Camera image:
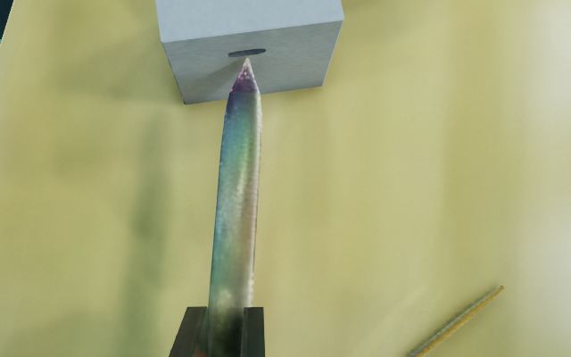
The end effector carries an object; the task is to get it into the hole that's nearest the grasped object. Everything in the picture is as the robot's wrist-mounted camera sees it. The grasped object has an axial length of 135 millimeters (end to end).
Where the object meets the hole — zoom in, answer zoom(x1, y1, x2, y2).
zoom(150, 40, 330, 220)
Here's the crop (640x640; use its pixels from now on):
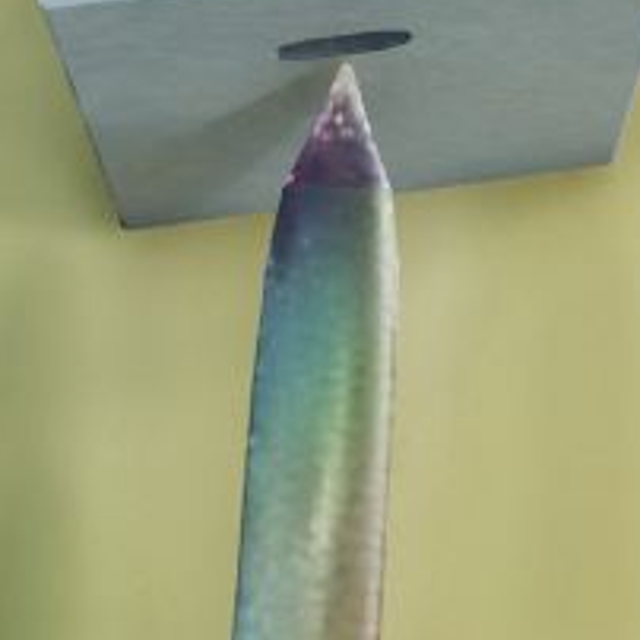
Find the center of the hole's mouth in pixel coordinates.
[343, 45]
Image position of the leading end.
[346, 63]
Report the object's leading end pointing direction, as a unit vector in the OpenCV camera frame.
[0.05, -0.97, 0.24]
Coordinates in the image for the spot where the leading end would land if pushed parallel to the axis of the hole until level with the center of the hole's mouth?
[344, 49]
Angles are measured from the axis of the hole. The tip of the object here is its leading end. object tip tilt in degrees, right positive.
12.8
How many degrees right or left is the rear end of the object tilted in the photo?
12.8° left.
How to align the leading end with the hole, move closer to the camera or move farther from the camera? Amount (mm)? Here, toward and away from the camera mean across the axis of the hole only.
Closer, 1.0 mm
